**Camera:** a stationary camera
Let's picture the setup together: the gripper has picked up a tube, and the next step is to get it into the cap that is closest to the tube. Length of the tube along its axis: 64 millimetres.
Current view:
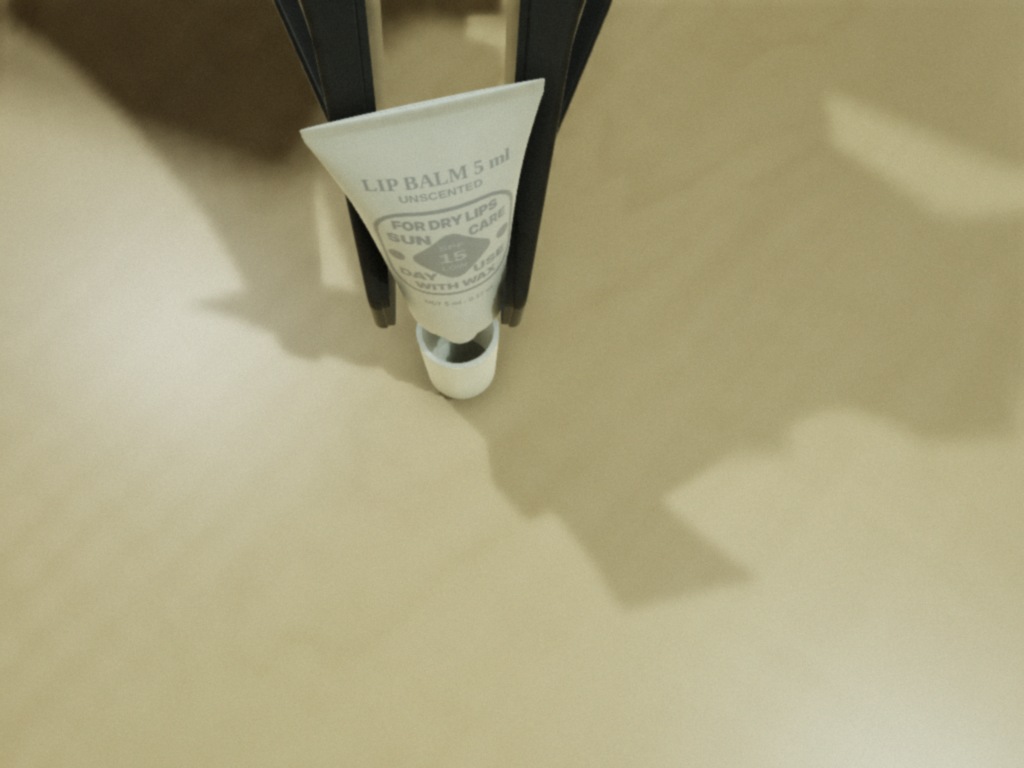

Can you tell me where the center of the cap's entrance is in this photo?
(457, 329)

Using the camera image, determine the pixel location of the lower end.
(460, 326)

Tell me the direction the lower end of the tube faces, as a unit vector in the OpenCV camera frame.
[-0.01, 0.28, 0.96]

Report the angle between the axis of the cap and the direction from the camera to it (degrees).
24.5°

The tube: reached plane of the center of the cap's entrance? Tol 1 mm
yes

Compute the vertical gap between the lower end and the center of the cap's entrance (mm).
0.9 mm

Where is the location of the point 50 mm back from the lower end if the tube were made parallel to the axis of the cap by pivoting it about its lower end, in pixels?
(438, 150)

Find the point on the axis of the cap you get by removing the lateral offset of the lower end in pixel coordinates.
(457, 327)

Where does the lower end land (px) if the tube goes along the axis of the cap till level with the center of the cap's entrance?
(460, 328)

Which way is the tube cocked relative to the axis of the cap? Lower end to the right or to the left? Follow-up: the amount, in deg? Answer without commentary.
right, 0.7°

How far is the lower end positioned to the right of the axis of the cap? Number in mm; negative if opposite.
0.5

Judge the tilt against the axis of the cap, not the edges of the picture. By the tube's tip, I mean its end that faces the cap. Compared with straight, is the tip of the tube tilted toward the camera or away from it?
The tip is tilted 4.2° away from the camera.

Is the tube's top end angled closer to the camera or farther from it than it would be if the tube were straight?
It's angled closer to the camera.

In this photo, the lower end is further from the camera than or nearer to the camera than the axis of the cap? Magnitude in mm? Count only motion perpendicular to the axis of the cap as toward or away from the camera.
further, 0.2 mm
